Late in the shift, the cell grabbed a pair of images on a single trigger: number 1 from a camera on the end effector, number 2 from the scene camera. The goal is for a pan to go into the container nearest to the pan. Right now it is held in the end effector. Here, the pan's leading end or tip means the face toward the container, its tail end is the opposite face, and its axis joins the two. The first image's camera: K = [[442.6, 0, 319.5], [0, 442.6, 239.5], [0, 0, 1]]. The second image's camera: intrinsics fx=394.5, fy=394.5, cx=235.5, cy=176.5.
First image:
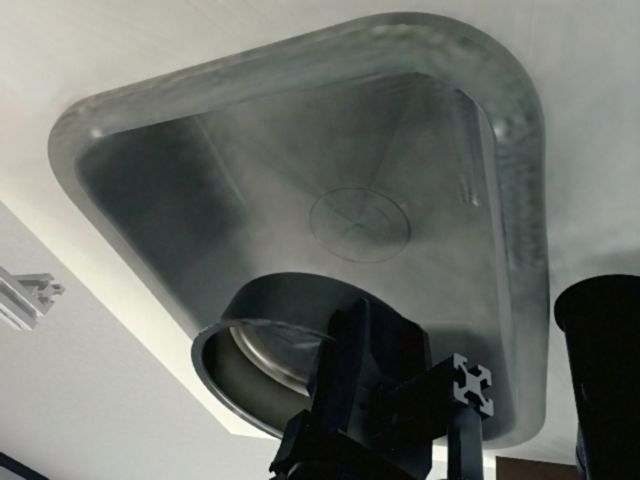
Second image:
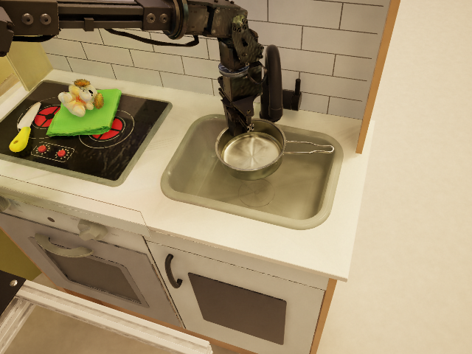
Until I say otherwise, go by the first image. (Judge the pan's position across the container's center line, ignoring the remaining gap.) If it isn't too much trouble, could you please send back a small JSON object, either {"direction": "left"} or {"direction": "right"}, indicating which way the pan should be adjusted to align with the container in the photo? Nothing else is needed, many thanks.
{"direction": "left"}
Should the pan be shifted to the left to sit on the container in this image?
Yes
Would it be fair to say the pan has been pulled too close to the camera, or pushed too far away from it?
pulled
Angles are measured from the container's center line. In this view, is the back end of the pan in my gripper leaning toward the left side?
Yes
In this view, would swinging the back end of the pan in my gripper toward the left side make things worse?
Yes
